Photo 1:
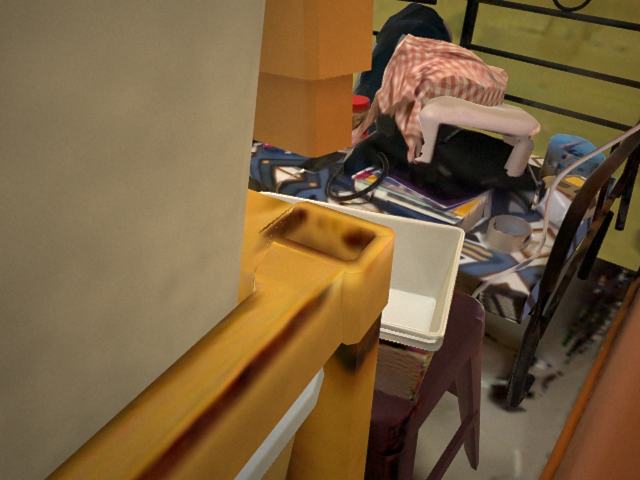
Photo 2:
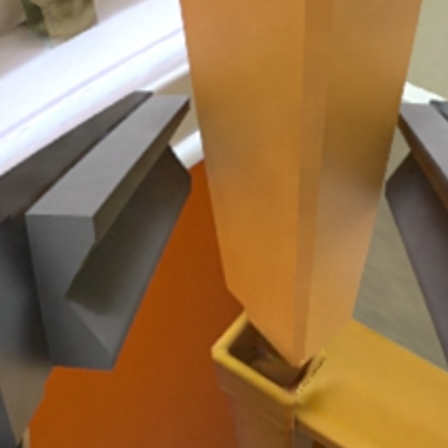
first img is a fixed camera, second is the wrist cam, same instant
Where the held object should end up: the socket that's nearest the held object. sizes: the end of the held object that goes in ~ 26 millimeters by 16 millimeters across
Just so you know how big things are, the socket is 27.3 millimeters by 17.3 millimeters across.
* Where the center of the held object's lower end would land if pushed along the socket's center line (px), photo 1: (303, 226)
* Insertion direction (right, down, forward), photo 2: [0.00, 0.63, 0.77]
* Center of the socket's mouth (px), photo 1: (326, 233)
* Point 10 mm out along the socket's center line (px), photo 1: (326, 205)
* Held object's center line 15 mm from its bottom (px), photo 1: (299, 85)
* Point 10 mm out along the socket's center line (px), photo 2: (267, 340)
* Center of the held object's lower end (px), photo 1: (301, 141)

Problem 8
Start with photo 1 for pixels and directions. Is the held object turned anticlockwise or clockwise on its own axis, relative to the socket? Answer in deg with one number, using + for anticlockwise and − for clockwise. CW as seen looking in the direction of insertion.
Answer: -14
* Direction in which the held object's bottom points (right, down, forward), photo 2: [-0.01, 0.53, 0.85]

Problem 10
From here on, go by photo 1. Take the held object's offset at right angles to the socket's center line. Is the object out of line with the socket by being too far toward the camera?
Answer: No

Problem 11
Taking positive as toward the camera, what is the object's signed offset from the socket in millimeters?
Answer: -3.9 mm
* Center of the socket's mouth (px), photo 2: (268, 353)
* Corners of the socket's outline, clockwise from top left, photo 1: (273, 233), (304, 208), (379, 233), (352, 263)
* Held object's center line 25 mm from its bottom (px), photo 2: (288, 291)
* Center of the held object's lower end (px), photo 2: (287, 325)
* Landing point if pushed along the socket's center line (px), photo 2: (287, 364)

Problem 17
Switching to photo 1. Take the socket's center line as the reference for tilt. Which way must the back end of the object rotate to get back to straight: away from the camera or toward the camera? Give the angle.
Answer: Toward the camera, 7°
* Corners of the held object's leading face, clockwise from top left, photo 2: (242, 312), (280, 282), (334, 338), (295, 370)

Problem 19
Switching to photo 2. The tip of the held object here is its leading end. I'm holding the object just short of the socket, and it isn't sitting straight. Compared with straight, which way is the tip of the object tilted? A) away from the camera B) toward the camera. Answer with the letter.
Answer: A

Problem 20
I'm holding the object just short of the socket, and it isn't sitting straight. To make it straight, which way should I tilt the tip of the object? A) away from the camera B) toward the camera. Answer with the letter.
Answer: B
